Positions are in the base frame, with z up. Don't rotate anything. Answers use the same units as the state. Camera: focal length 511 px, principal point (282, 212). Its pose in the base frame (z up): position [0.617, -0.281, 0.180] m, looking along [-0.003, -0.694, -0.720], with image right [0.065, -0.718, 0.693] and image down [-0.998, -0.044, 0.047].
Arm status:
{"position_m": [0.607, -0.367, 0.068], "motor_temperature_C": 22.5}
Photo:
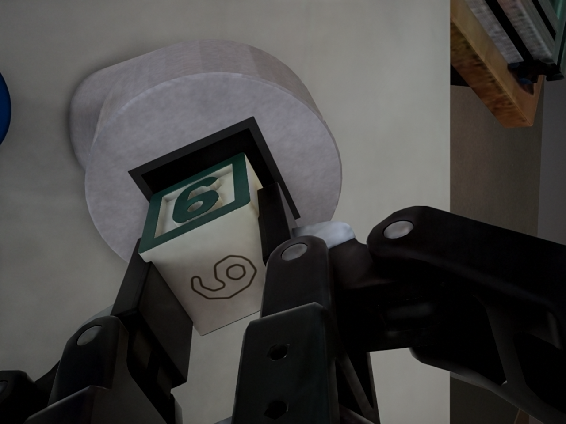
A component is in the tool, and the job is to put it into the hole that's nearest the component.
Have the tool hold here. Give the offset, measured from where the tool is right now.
[0.000, 0.000, 0.000]
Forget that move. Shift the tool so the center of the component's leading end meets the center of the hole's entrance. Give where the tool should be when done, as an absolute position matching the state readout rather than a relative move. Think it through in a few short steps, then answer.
Now at [0.607, -0.367, 0.068]
Move by [0.005, 0.000, -0.001]
x: 0.607 + 0.005 = 0.612
y: -0.367 + 0.000 = -0.367
z: 0.068 - 0.001 = 0.067
Final answer: [0.612, -0.367, 0.067]
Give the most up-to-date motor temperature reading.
22.5 C
